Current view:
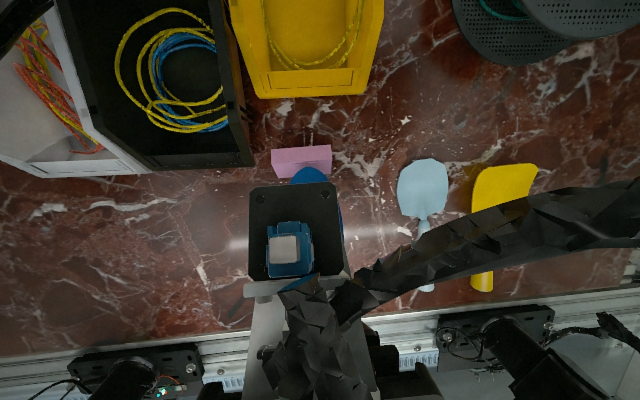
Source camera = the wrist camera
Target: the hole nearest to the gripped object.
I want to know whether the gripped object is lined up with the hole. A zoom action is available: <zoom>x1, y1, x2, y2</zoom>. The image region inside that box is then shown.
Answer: <zoom>250, 120, 350, 220</zoom>
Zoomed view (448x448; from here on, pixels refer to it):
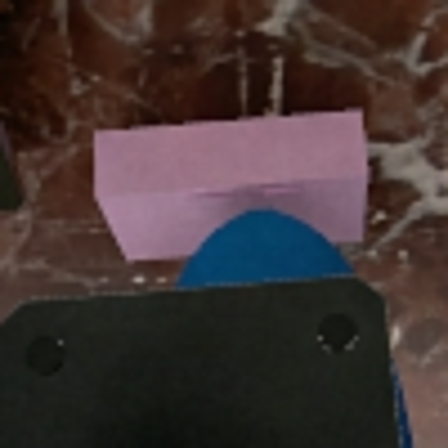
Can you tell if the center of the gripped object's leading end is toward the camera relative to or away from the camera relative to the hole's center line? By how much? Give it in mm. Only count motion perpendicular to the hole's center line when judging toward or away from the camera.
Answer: Hard to tell from this view: probably between 2.0 mm toward and 8.0 mm away. I'd look again from closer, or from another side.
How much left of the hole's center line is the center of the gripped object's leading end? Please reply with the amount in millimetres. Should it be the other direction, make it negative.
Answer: -0.6
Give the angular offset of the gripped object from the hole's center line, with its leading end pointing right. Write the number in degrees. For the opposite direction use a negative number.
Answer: 1
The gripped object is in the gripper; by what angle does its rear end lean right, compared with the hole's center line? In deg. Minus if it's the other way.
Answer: -1
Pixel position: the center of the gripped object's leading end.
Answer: [260, 209]
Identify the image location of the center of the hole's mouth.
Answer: [256, 192]
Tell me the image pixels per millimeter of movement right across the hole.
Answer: 4.0
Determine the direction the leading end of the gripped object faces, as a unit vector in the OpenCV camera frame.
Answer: [-0.08, -0.94, 0.32]
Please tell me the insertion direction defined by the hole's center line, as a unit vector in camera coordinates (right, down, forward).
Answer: [-0.09, -0.95, 0.31]
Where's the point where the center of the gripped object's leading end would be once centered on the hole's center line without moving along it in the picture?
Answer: [257, 209]
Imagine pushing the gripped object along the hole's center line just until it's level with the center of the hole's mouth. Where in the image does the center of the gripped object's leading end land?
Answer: [258, 192]
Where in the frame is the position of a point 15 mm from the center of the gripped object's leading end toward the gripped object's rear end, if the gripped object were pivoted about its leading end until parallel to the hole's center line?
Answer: [264, 264]
